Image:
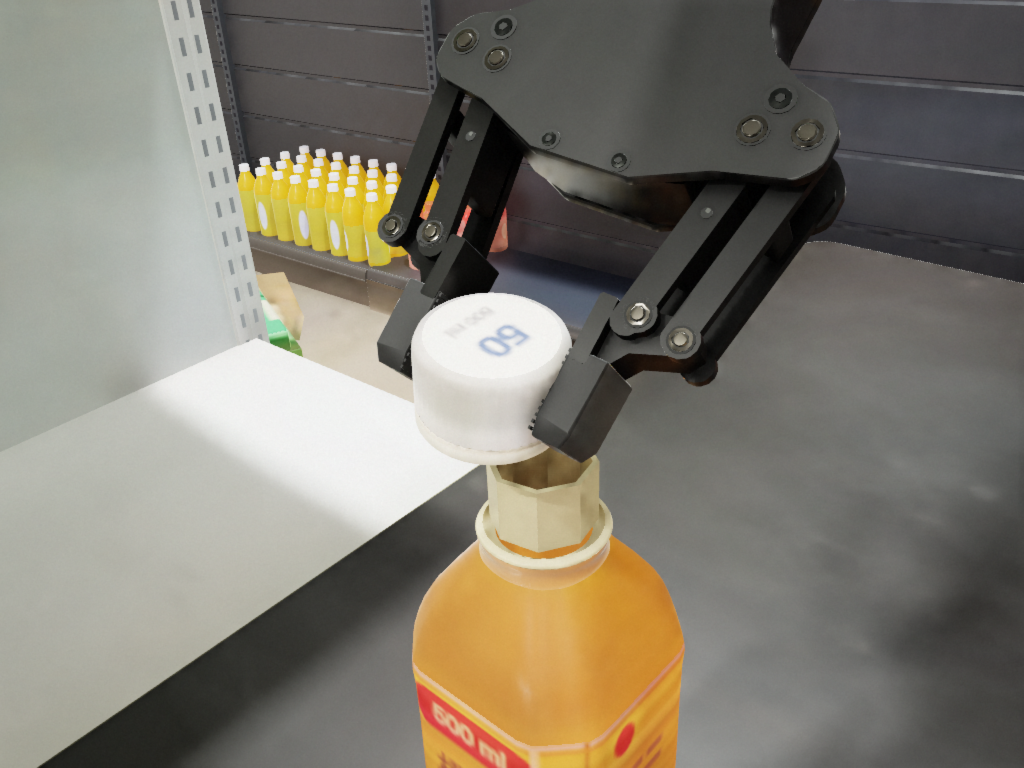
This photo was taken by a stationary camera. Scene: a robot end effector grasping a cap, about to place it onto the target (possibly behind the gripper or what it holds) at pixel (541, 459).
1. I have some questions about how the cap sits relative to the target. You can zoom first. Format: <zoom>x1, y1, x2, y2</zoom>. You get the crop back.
<zoom>280, 300, 630, 650</zoom>
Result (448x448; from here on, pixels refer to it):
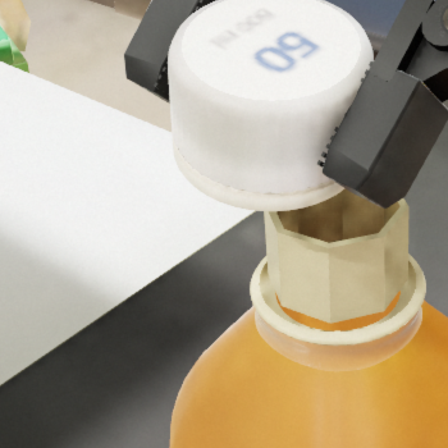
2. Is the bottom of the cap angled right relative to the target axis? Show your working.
Bottom at x=270, y=143
20 mm back along its center line: x=271, y=47
If it were straight, that would be at x=264, y=35
The difference has a component of 7.0 px right
At about 6.41 px/mm, that's 7.0 / 6.41 = 1.1 mm
Its back end leans asin(1.1 / 20) = 3° that way, so its bottom points left
So: no
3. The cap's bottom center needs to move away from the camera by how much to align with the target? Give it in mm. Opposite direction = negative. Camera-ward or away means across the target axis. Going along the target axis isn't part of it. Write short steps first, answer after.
Bottom at x=270, y=143, target at x=334, y=203
Gap along the axis ≈ 20.4 mm
Pushed straight on, it lands at x=276, y=242
Its miss has a component of 36.0 px closer to the camera
Scale that way ≈ 3.29 px/mm
Offset = 36.0 / 3.29 = 10.9 mm
So: +10.9
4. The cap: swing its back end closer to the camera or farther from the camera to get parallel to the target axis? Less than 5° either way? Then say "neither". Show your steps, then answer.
Bottom at x=270, y=143
20 mm back along its center line: x=271, y=47
If it were straight, that would be at x=264, y=35
The difference has a component of 10.0 px closer to the camera
At about 2.91 px/mm, that's 10.0 / 2.91 = 3.4 mm
Its back end leans asin(3.4 / 20) = 10° that way, so its bottom points farther from the camera
So: farther
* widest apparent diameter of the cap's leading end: 195 px
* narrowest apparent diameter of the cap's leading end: 130 px
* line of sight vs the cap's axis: 48°
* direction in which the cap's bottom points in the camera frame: [-0.02, 0.76, 0.64]
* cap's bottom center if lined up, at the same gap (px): x=332, y=107
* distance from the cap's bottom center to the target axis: 15.3 mm
